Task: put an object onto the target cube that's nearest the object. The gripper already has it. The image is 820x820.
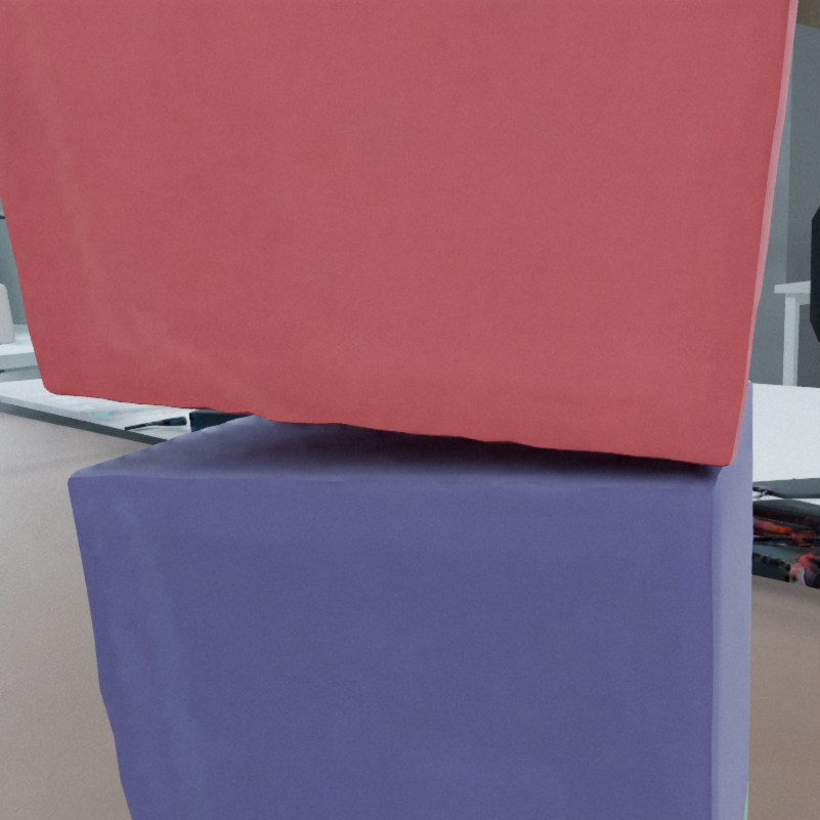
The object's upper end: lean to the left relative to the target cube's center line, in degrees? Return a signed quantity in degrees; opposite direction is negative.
-3

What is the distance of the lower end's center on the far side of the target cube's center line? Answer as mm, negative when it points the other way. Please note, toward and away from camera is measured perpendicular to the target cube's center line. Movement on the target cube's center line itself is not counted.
0

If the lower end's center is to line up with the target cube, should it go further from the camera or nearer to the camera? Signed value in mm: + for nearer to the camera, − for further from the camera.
0

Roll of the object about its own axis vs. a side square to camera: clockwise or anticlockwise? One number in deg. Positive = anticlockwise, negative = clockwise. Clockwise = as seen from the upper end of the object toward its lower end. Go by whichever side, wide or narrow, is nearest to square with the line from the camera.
-17

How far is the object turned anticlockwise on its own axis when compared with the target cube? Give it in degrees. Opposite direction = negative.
1

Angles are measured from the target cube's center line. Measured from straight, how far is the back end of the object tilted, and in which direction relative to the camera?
10°, toward the camera

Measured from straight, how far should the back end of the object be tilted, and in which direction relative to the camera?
10°, away from the camera
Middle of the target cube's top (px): [470, 415]
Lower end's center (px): [467, 341]
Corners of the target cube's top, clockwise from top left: [53, 473], [343, 378], [755, 375], [720, 488]
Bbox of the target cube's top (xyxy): [53, 375, 755, 488]
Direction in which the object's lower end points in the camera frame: [-0.02, 0.90, 0.44]
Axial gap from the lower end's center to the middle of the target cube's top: 8 mm
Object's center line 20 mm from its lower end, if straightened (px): [455, 143]
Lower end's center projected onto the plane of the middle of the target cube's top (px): [471, 415]
